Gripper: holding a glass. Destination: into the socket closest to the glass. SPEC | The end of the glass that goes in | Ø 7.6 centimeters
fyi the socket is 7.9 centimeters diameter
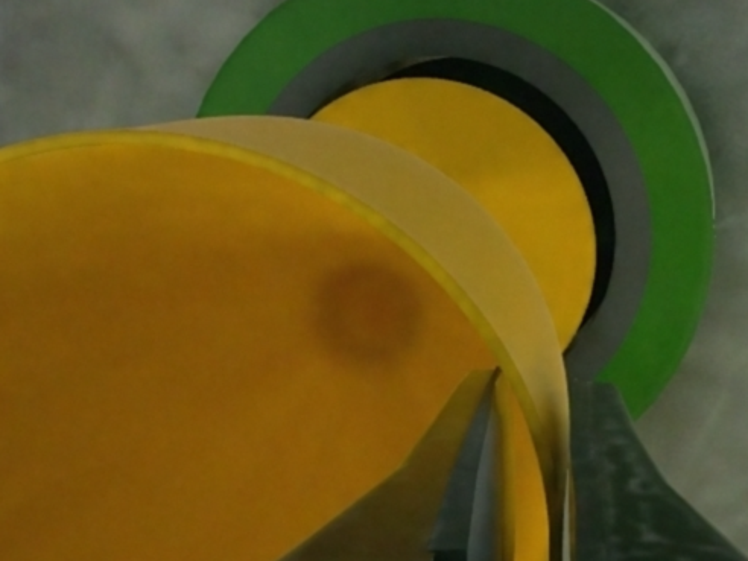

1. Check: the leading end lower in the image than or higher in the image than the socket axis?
Lower
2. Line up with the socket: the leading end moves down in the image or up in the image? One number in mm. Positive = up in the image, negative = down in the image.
3.0
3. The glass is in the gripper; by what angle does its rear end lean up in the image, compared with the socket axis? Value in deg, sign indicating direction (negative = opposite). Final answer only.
-2
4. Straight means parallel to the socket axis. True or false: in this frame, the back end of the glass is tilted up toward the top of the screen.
False
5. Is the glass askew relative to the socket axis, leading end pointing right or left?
Left
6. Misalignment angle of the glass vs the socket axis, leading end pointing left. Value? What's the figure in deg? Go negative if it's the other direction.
2
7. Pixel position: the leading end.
[426, 251]
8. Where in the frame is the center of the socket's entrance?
[440, 235]
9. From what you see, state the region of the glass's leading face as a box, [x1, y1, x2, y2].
[258, 77, 595, 413]
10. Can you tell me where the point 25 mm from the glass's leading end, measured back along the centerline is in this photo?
[405, 272]
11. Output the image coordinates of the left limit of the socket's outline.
[270, 233]
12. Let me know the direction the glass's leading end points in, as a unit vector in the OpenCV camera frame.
[0.05, -0.25, 0.97]
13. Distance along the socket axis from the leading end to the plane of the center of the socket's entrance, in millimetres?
Hard to tell when looking along the axis: about 0 to 30 mm. A side view would settle it.
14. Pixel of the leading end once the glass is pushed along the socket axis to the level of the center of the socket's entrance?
[429, 248]
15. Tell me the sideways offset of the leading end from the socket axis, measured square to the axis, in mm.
4.0
